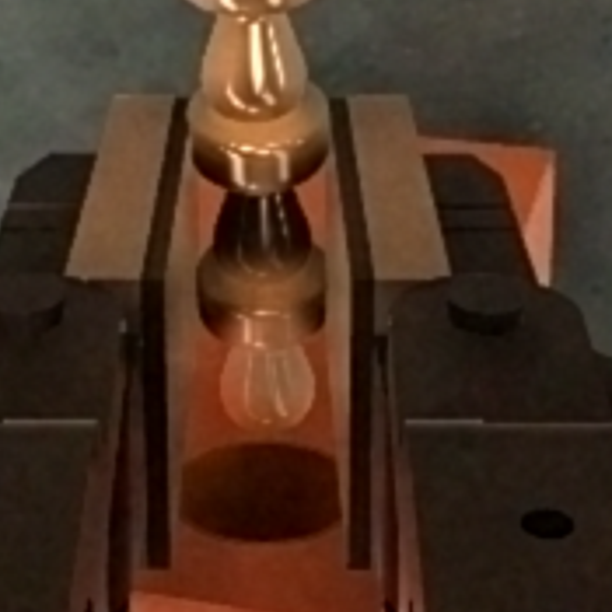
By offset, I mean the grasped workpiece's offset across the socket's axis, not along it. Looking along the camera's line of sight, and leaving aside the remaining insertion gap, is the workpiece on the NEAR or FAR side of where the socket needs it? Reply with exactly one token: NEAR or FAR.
FAR

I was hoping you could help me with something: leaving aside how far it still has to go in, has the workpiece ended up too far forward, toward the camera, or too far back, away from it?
back

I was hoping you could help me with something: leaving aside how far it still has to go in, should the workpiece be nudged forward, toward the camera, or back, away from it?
forward

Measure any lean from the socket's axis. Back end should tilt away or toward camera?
away
